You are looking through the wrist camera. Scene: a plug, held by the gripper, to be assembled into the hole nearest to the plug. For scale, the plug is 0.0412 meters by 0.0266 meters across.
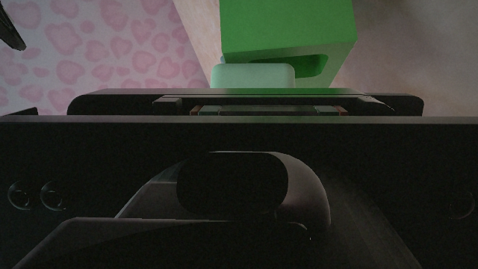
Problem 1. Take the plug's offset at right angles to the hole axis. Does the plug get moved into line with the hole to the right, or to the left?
right
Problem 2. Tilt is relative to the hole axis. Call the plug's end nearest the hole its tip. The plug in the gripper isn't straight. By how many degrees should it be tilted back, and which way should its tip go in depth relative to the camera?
7°, tip toward the camera
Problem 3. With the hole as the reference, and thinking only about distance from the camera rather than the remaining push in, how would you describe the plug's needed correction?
Further from the camera
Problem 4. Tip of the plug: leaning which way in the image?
Right
